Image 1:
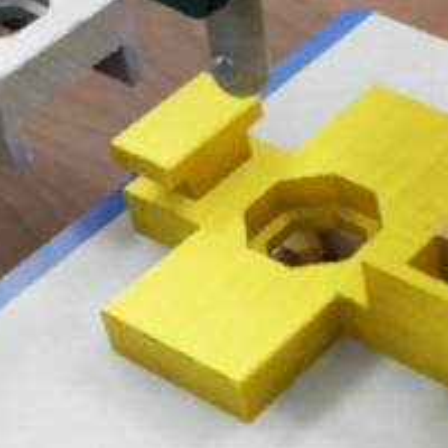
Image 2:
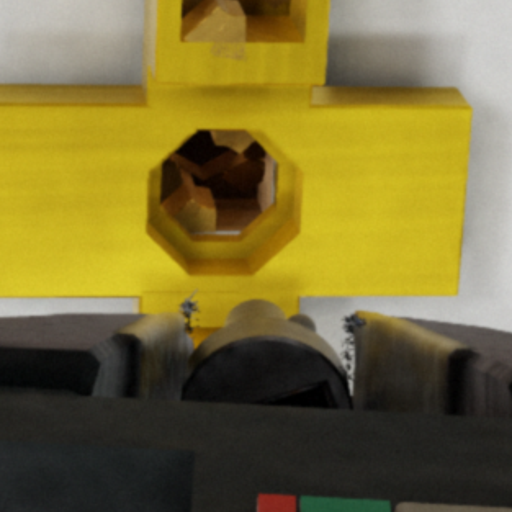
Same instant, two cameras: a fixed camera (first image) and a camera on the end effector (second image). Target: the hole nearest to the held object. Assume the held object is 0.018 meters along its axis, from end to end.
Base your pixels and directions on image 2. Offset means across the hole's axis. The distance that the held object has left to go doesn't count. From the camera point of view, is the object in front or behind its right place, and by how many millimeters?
Behind, 5.6 mm
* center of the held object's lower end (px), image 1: [244, 89]
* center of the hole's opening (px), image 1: [312, 219]
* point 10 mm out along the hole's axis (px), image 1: [299, 146]
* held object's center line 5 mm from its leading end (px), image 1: [238, 45]
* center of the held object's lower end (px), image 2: [255, 322]
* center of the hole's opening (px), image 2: [225, 202]
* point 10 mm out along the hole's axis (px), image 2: [238, 241]
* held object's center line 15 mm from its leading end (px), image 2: [263, 399]
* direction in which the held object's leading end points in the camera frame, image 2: [-0.02, -0.25, 0.97]
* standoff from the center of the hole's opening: 15.7 mm
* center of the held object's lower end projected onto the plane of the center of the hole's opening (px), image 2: [233, 256]
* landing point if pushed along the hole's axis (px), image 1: [268, 207]
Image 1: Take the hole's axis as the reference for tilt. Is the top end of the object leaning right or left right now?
Right
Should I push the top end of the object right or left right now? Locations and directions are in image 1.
Left
